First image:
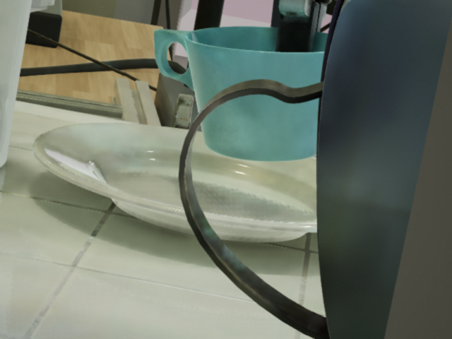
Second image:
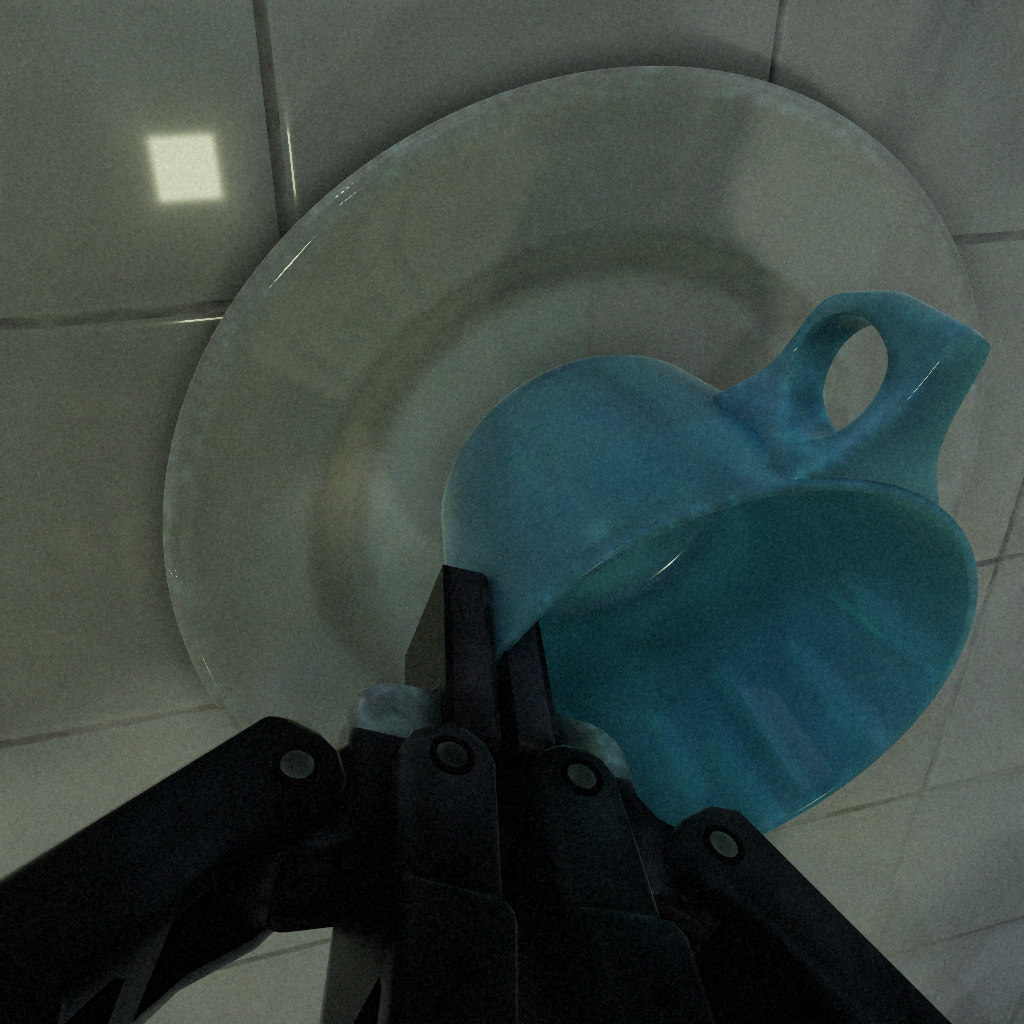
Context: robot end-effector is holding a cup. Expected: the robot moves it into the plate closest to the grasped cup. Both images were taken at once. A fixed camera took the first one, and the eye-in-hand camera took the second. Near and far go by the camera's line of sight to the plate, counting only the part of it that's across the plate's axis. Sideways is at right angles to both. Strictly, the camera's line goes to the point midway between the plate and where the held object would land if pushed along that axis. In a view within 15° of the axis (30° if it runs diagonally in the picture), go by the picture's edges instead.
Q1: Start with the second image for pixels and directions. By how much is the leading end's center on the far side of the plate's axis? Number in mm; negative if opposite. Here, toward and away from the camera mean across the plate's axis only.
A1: -25.8
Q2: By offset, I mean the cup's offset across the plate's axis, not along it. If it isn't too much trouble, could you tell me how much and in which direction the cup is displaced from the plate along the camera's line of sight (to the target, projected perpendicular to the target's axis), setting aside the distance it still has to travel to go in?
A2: 25.8 mm toward the camera
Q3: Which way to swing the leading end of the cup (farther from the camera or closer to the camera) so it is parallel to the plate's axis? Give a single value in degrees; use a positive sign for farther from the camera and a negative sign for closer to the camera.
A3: 6
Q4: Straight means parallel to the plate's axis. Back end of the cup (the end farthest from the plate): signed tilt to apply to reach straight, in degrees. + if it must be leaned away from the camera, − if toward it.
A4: -6°
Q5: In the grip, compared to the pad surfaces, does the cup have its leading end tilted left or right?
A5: Left
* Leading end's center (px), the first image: (263, 149)
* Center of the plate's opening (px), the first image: (219, 171)
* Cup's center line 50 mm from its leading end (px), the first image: (269, 64)
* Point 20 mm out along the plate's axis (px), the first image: (225, 138)
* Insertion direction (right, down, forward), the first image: [-0.17, 0.96, 0.22]
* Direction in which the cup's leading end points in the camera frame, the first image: [-0.06, 0.97, 0.24]
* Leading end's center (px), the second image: (589, 487)
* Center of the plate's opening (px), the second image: (613, 528)
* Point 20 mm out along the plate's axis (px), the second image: (645, 573)
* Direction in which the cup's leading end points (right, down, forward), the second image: [-0.31, -0.59, 0.75]
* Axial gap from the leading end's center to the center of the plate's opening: 15.1 mm
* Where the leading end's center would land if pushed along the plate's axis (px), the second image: (566, 456)
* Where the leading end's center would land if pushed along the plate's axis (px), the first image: (258, 174)
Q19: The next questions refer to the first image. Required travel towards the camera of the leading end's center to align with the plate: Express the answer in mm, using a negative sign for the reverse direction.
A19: 12.4
